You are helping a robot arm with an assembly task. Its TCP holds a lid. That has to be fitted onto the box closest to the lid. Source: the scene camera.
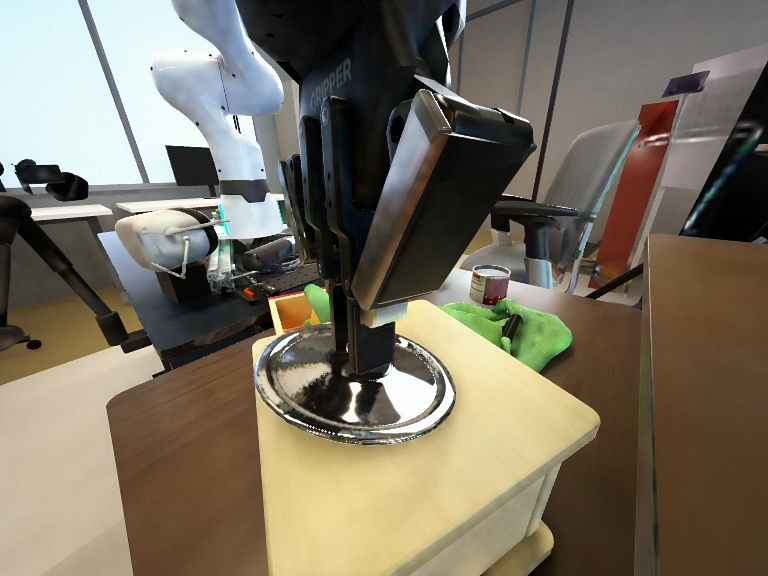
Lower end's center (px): (359, 367)
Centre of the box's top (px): (393, 371)
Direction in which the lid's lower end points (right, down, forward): [-0.18, 0.95, 0.25]
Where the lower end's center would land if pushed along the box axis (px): (360, 388)
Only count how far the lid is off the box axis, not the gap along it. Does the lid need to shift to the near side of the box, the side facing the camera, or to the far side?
far
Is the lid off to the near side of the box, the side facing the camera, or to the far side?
near
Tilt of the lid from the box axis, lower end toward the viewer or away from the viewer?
Toward
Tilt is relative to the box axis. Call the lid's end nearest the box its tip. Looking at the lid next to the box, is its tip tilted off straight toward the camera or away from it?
Its tip is tilted off toward the camera.
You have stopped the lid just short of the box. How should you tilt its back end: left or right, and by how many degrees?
Left, 12°
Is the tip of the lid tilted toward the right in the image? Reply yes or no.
no
